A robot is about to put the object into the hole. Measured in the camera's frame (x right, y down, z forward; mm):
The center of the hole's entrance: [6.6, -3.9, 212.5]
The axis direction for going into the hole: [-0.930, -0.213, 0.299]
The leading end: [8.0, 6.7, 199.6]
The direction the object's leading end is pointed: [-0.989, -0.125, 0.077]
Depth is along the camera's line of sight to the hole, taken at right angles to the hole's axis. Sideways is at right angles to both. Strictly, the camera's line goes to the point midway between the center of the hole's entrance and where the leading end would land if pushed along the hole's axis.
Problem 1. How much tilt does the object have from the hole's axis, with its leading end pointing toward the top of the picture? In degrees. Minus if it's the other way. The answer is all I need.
-6

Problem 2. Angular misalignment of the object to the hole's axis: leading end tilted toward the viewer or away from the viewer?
toward

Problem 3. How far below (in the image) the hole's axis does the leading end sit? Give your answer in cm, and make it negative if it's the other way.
1.0

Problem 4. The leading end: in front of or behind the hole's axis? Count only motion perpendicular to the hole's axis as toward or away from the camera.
in front
